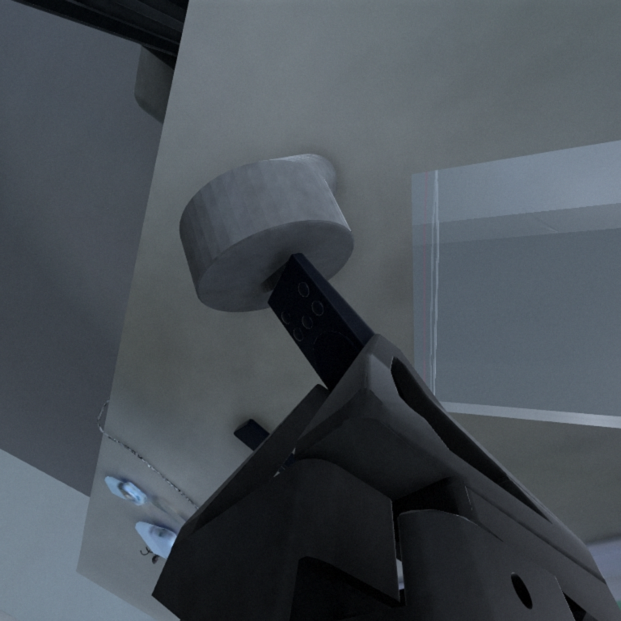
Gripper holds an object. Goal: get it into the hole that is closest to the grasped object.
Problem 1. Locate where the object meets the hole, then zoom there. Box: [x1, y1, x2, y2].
[170, 160, 430, 420]
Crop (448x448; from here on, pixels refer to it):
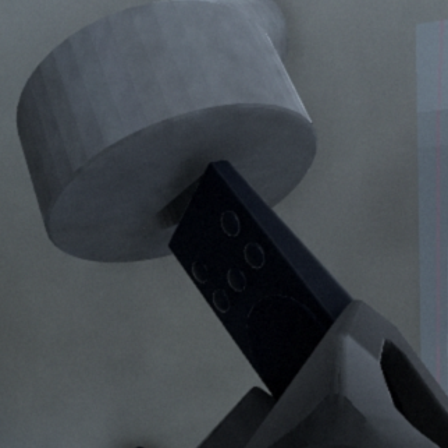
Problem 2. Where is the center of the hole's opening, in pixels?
[190, 199]
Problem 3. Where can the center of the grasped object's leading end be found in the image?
[196, 203]
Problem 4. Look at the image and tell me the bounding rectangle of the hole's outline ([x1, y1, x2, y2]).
[144, 163, 237, 229]
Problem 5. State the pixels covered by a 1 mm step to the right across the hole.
3.0
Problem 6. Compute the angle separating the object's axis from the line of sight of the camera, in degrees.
66°
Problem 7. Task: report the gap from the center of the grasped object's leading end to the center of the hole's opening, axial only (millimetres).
8.3 mm
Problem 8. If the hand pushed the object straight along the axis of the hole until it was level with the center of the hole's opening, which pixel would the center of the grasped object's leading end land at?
[187, 179]
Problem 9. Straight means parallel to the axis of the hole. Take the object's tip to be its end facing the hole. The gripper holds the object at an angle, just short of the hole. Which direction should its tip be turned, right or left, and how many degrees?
Right, 14 degrees
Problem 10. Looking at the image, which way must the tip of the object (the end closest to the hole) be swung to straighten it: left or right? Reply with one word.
right
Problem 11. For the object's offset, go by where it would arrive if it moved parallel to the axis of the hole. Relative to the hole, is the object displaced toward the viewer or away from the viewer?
Toward the viewer
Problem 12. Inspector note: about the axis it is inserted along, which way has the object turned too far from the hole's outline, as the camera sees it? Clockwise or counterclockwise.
counterclockwise
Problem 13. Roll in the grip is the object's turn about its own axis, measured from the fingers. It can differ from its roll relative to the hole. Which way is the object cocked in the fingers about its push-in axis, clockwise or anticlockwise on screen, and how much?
anticlockwise, 19°
